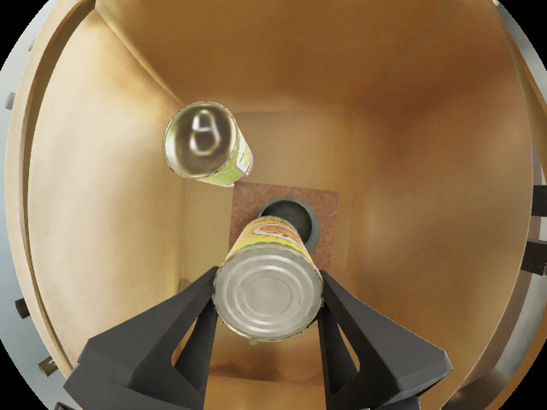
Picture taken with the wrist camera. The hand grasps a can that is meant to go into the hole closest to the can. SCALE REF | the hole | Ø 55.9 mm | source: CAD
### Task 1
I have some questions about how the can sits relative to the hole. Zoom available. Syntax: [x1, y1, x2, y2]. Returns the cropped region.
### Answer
[170, 170, 350, 350]
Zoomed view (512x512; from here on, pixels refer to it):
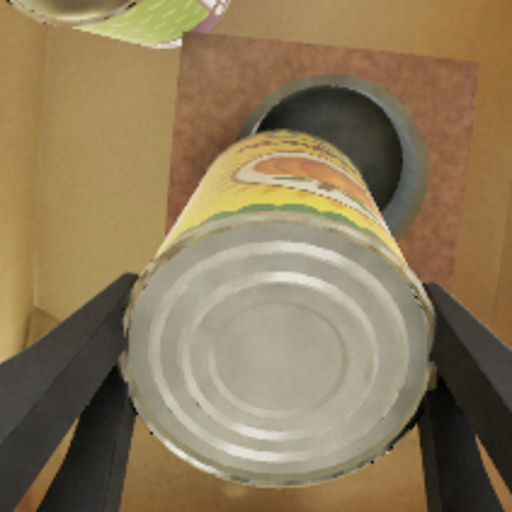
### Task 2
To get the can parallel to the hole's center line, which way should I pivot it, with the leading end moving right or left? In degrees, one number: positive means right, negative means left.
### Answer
1
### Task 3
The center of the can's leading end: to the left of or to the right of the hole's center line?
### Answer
Left
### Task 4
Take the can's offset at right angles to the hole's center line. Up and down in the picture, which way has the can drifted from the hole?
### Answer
Down
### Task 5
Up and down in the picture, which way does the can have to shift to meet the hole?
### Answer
Up
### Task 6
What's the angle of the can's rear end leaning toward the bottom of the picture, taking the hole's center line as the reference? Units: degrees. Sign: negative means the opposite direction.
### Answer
4
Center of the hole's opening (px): (330, 173)
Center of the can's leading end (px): (283, 217)
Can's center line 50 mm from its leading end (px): (280, 280)
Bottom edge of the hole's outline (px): (329, 259)
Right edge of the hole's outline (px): (418, 173)
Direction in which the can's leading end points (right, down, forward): [-0.01, -0.10, 1.00]
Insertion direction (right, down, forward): [0.01, -0.02, 1.00]
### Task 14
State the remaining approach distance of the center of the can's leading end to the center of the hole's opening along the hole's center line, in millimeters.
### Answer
Hard to tell from nearly end-on: roughly 0 to 19 mm. A side view would help.
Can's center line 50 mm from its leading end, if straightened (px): (276, 265)
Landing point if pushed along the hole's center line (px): (283, 211)
